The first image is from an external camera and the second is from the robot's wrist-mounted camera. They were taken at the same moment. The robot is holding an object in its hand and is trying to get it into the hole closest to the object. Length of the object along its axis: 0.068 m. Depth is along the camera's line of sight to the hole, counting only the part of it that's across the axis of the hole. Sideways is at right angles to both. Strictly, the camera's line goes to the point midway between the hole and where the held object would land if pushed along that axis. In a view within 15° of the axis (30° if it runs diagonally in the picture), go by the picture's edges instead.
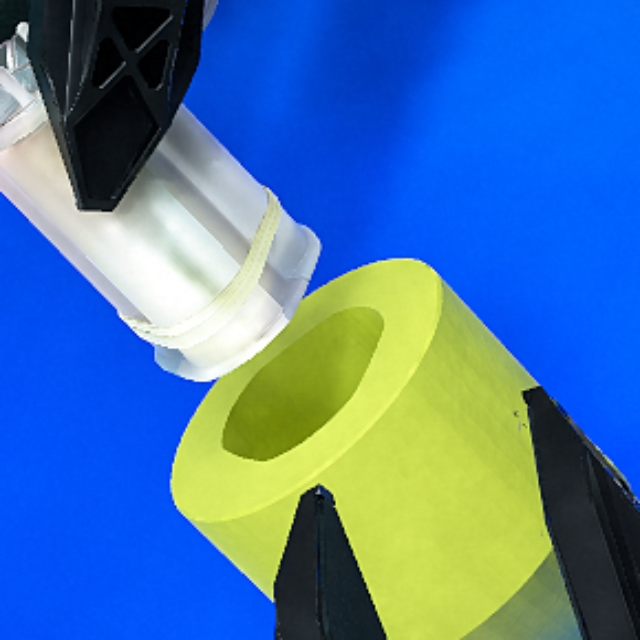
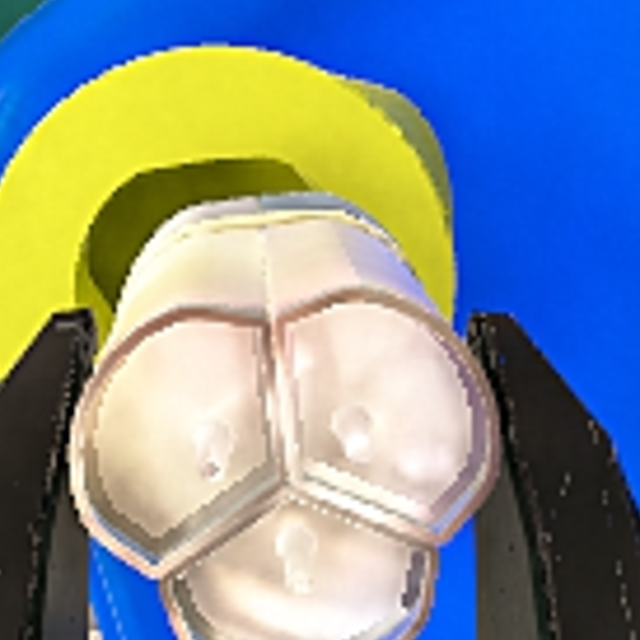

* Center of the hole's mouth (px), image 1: (302, 385)
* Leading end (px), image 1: (240, 306)
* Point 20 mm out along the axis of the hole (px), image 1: (233, 313)
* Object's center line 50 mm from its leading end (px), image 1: (64, 124)
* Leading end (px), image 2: (272, 337)
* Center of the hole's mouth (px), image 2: (220, 293)
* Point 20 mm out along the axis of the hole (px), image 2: (229, 320)
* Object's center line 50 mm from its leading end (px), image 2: (284, 440)
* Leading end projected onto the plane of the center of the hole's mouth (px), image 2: (261, 312)
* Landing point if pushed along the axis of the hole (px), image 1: (301, 368)

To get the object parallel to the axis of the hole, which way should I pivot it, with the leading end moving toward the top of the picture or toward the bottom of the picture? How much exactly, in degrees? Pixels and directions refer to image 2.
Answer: Up, 1°

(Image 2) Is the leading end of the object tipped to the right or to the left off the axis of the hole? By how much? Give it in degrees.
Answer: Right, 4°

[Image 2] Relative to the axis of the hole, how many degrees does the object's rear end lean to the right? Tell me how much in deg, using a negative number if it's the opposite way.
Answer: -4

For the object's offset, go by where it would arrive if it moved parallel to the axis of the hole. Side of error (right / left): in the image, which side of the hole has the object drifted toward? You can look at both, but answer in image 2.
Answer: Right

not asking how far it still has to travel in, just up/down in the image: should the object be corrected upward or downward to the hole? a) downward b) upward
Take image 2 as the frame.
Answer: b
